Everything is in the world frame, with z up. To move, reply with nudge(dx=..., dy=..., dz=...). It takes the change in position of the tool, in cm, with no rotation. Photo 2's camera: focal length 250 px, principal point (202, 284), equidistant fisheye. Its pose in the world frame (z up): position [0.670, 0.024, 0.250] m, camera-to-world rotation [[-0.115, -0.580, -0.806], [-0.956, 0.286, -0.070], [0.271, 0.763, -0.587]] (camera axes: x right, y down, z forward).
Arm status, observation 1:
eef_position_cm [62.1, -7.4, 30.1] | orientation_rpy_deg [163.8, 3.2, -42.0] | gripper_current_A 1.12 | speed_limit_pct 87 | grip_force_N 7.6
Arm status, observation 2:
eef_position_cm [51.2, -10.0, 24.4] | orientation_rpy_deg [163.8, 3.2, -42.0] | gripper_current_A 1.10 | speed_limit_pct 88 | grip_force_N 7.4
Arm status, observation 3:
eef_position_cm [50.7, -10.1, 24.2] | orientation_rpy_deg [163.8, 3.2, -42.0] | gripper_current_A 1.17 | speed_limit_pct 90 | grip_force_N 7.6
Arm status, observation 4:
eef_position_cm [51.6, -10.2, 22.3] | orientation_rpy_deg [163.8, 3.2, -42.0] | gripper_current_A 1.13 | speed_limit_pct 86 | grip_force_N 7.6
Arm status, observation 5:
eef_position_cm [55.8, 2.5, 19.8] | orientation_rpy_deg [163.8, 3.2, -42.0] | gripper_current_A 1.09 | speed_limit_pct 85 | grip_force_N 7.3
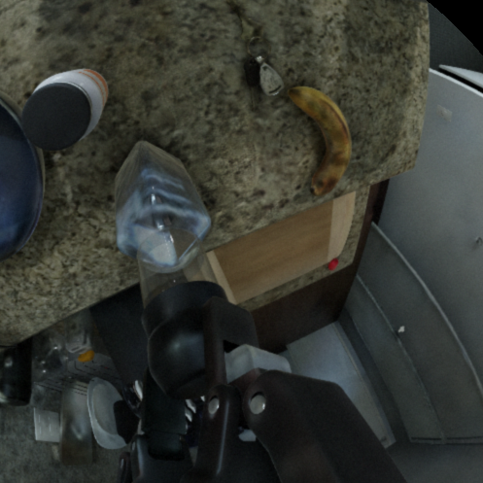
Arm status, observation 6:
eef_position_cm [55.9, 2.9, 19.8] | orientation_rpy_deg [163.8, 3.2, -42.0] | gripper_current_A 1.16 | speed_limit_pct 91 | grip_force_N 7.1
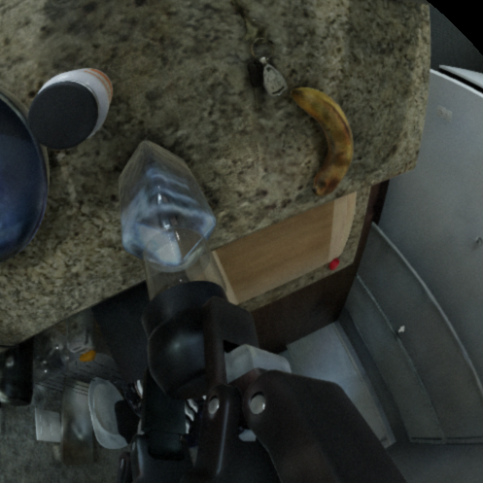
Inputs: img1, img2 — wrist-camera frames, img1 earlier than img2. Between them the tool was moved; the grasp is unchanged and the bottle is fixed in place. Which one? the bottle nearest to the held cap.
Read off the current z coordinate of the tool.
19.8 cm
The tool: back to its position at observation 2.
nudge(dx=-4.7, dy=-12.9, dz=4.6)
